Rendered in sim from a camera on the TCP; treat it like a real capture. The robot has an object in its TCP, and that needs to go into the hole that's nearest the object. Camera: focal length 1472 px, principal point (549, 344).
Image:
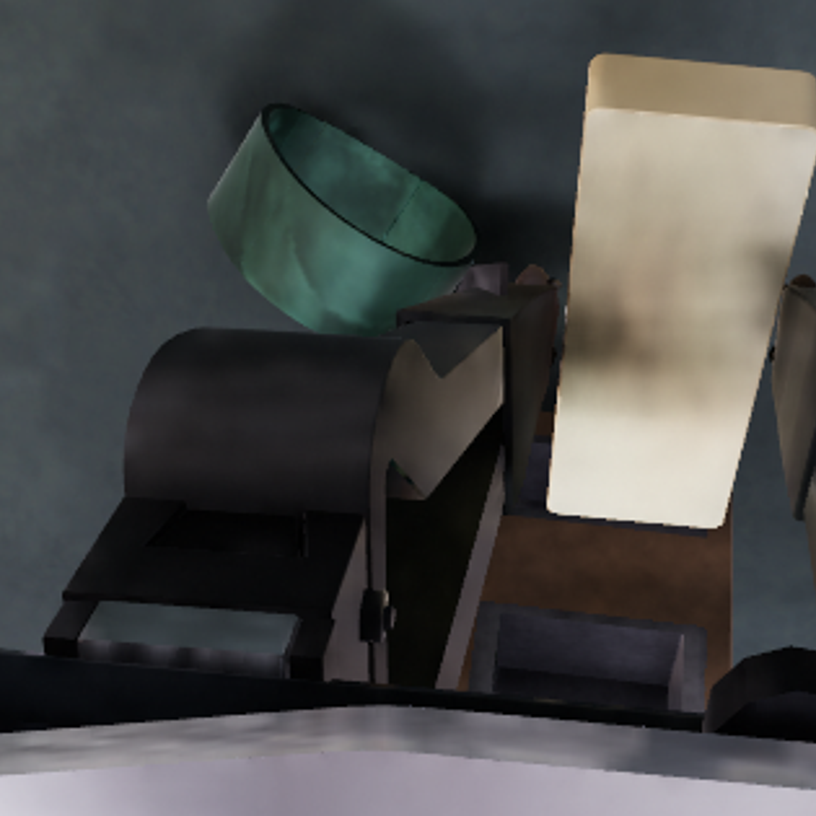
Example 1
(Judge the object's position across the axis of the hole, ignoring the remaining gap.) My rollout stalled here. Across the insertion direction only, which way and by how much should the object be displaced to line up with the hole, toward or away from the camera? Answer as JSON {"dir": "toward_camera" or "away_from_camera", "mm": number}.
{"dir": "toward_camera", "mm": 10.1}
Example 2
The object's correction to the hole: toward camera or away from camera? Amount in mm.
Toward camera, 10.1 mm.
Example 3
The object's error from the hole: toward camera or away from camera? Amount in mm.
Away from camera, 10.1 mm.
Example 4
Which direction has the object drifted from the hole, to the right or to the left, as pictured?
It has drifted to the right.
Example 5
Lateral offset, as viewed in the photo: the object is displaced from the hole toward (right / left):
Right
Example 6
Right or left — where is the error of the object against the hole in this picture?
Right
